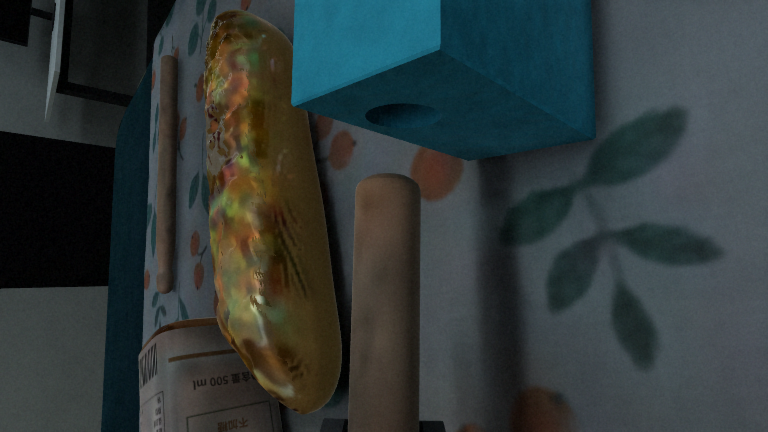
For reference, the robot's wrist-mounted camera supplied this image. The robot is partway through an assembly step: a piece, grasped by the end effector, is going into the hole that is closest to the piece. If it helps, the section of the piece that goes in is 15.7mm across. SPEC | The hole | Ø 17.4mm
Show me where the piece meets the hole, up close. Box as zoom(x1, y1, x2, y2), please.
zoom(220, 0, 590, 370)
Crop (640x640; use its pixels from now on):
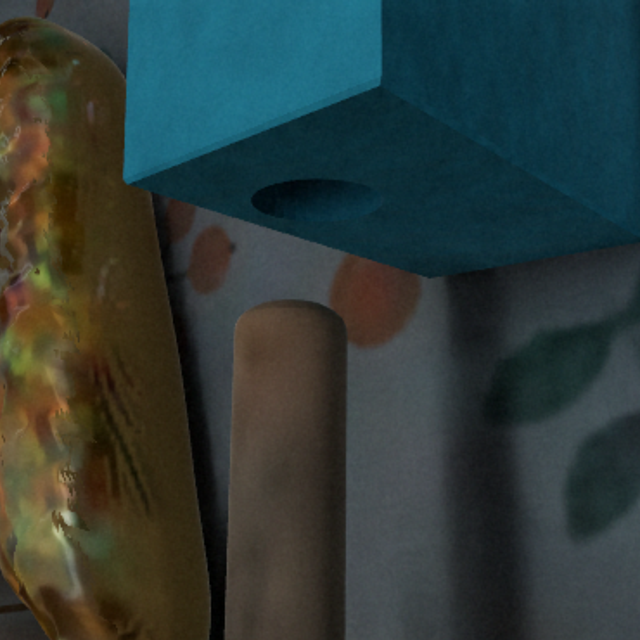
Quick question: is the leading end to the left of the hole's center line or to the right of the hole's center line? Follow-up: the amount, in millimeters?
3.3 mm left
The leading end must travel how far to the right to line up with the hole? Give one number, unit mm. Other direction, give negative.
3.3
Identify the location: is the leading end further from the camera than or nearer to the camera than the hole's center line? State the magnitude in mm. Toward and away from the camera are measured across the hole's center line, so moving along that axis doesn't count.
7.8 mm further
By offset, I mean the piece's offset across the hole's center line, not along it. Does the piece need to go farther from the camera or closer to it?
Closer to the camera, by 7.8 mm.
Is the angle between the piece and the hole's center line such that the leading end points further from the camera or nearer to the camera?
Further
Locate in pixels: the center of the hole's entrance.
(316, 202)
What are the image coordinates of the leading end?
(291, 302)
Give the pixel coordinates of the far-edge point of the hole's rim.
(315, 221)
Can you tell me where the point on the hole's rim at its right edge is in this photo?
(383, 202)
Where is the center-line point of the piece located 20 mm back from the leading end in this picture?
(288, 444)
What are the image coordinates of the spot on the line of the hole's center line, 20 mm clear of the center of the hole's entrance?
(315, 351)
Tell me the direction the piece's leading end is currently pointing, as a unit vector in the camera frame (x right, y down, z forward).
[0.02, -0.99, 0.17]
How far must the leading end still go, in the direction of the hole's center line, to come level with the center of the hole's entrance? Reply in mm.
12.0 mm
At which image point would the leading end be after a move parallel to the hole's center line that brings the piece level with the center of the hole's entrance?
(292, 219)
